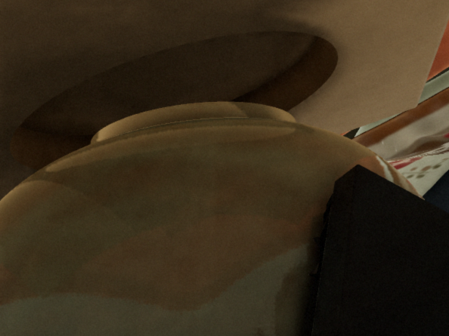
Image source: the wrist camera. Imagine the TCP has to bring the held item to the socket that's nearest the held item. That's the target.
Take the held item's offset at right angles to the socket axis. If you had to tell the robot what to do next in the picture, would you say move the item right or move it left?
I'd say move it left.

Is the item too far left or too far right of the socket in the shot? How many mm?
Right, 0.6 mm

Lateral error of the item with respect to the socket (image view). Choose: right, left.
Right

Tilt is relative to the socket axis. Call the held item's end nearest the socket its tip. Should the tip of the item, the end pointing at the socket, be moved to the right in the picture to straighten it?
No

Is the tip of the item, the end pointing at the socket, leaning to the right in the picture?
Yes
